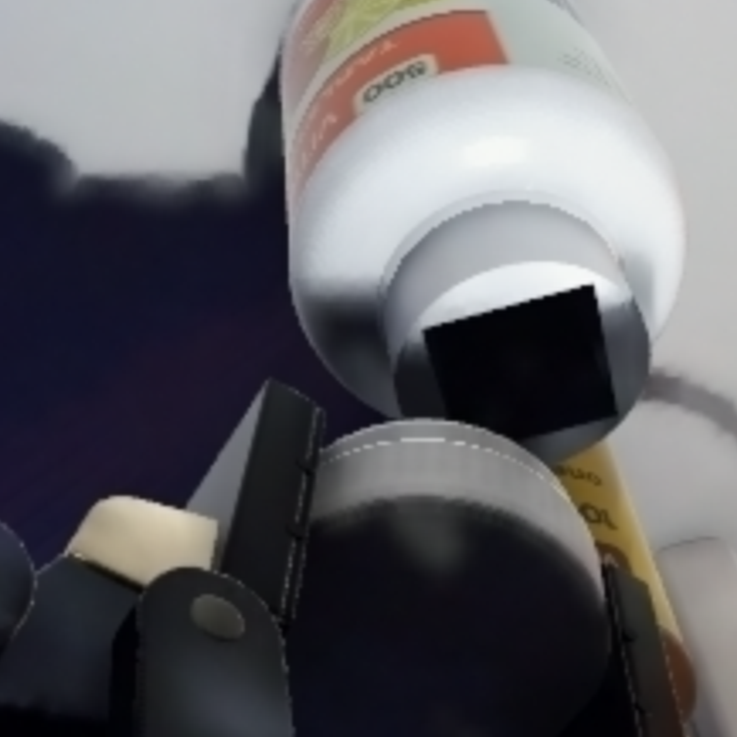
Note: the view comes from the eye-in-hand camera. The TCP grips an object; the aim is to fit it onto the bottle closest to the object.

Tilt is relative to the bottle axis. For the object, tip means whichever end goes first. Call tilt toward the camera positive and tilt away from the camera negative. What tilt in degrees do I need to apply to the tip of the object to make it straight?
+10°
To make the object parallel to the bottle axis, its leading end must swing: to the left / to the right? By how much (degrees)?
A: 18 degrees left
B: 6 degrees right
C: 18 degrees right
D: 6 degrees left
D
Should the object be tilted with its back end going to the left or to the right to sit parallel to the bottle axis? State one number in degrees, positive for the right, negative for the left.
+6
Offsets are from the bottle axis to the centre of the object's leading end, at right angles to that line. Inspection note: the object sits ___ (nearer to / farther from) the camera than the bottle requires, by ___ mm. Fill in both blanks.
Farther from, 8.8 mm
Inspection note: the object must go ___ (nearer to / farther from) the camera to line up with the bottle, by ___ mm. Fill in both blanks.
Nearer to, 8.8 mm
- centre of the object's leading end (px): (425, 554)
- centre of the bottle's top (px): (523, 374)
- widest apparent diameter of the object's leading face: 312 px
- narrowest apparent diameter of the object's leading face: 251 px
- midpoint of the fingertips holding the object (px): (422, 541)
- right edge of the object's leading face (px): (580, 529)
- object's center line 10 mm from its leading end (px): (423, 609)
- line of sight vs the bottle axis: 38 degrees
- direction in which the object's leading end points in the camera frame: [0.00, -0.50, 0.87]
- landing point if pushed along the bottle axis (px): (409, 455)
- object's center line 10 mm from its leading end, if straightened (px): (436, 619)
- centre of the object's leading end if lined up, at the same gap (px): (552, 468)
